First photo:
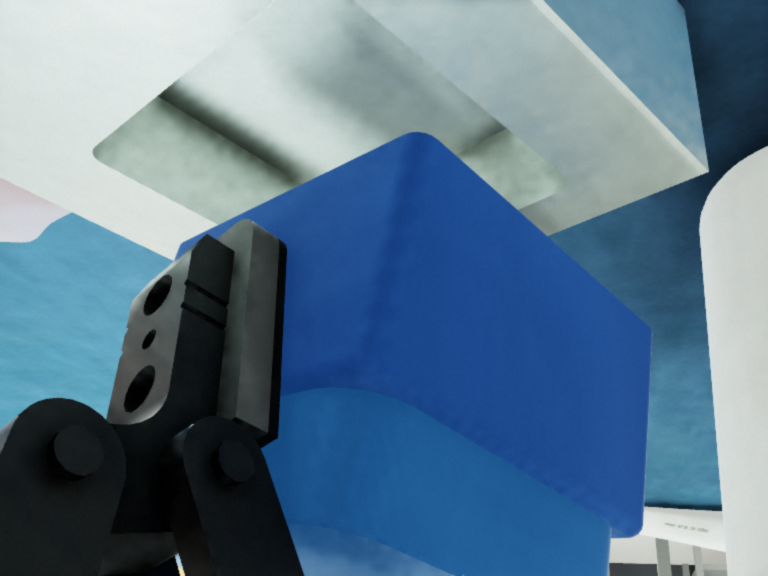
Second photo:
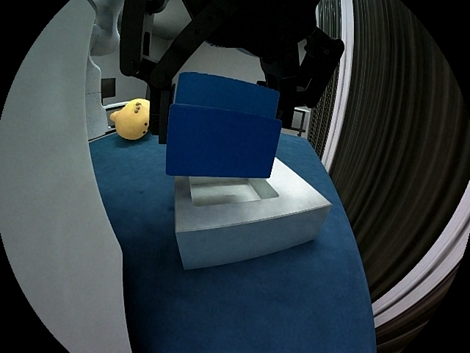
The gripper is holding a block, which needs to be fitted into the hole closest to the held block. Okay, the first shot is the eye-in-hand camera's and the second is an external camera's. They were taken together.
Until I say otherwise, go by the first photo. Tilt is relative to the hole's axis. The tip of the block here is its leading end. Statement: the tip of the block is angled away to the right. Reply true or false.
true
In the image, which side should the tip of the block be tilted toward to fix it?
Left
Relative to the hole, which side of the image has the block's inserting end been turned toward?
Right
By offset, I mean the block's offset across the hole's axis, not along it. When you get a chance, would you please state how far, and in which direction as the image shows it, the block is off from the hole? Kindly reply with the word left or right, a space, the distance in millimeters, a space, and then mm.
right 17 mm
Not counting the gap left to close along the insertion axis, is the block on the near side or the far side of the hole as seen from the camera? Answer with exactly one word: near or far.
far
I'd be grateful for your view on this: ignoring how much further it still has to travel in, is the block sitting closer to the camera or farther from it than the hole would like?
farther
